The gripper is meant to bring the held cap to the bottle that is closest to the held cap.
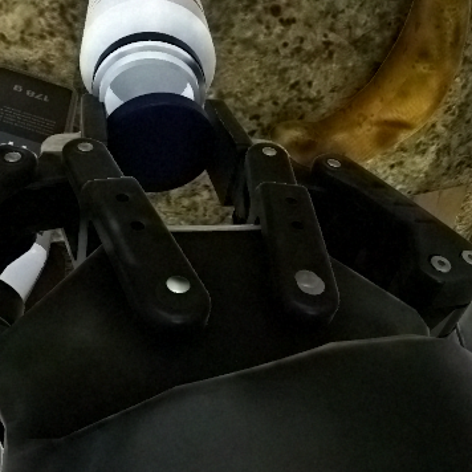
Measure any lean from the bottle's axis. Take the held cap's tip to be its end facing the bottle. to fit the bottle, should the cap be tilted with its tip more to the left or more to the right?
right
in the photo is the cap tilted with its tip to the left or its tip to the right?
left
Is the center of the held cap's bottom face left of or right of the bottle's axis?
right
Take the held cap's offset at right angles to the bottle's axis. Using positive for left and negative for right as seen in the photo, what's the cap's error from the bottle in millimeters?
-1.7 mm
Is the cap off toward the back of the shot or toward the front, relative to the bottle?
Toward the back
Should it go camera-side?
Yes.
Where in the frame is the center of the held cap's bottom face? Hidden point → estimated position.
(156, 139)
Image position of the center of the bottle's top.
(149, 102)
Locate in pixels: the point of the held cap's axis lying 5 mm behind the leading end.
(158, 149)
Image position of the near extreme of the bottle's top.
(147, 57)
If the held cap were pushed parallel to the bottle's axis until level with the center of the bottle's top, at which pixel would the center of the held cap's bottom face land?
(155, 132)
